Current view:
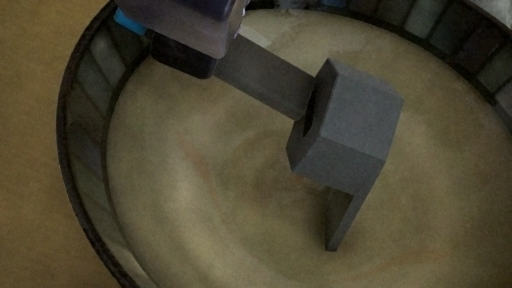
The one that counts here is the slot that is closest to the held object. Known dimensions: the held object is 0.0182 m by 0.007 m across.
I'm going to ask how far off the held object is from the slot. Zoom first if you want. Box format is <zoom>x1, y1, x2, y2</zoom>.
<zoom>190, 10, 340, 160</zoom>
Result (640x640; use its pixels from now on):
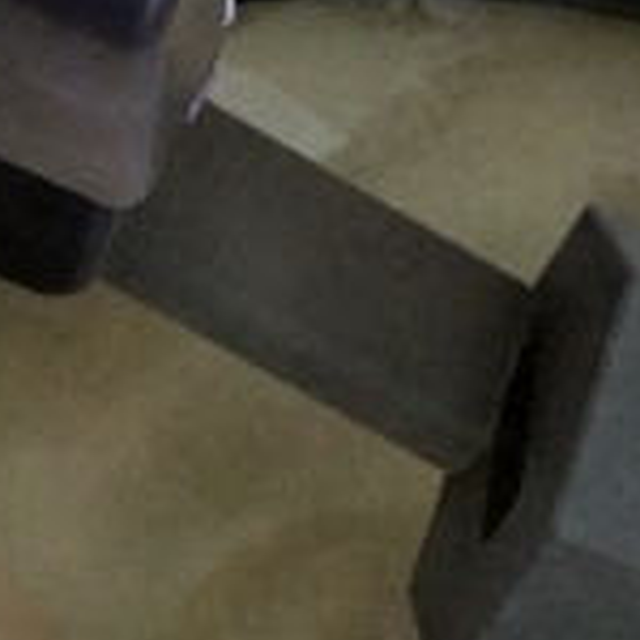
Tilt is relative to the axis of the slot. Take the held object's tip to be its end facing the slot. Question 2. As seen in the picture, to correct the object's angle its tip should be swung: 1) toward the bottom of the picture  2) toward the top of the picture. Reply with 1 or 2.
2
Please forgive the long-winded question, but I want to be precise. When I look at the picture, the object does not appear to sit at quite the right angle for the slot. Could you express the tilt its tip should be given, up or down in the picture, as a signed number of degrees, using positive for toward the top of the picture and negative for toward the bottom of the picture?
+8°
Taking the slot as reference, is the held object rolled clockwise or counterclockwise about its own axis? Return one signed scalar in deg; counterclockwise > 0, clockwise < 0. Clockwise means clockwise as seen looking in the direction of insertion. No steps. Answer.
-7
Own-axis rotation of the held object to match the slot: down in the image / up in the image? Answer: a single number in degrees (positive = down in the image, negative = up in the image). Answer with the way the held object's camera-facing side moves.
-7
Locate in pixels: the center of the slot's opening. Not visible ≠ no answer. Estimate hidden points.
(510,441)
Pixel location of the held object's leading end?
(499,384)
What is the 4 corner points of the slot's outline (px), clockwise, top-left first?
(541,331), (519,497), (478,554), (502,389)
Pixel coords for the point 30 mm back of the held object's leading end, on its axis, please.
(187,207)
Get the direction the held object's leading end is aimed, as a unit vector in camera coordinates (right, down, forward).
[0.86, 0.47, 0.20]
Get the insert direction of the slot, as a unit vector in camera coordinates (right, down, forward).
[0.92, 0.35, 0.18]
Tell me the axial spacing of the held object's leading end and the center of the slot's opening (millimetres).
1.8 mm
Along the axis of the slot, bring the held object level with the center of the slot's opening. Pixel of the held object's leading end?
(519,392)
